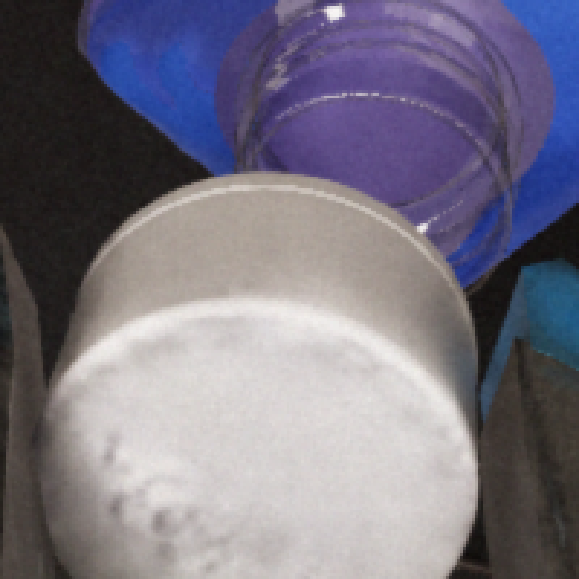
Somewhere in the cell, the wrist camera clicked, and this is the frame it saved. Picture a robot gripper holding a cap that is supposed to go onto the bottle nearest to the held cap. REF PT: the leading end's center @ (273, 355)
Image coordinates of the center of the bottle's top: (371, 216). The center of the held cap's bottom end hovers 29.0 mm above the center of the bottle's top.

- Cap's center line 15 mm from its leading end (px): (260, 442)
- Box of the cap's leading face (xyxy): [73, 170, 475, 514]
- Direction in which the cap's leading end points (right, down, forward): [0.02, -0.49, 0.87]
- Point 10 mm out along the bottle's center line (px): (370, 263)
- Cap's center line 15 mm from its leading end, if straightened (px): (260, 454)
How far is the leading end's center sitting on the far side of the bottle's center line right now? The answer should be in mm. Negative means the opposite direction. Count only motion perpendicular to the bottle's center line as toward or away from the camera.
0
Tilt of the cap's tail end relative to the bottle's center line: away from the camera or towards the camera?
Towards
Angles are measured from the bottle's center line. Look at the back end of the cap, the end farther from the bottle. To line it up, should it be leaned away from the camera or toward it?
Away
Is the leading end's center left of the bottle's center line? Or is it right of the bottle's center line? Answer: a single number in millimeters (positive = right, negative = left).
-9
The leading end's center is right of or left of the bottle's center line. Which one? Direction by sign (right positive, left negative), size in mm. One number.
-9
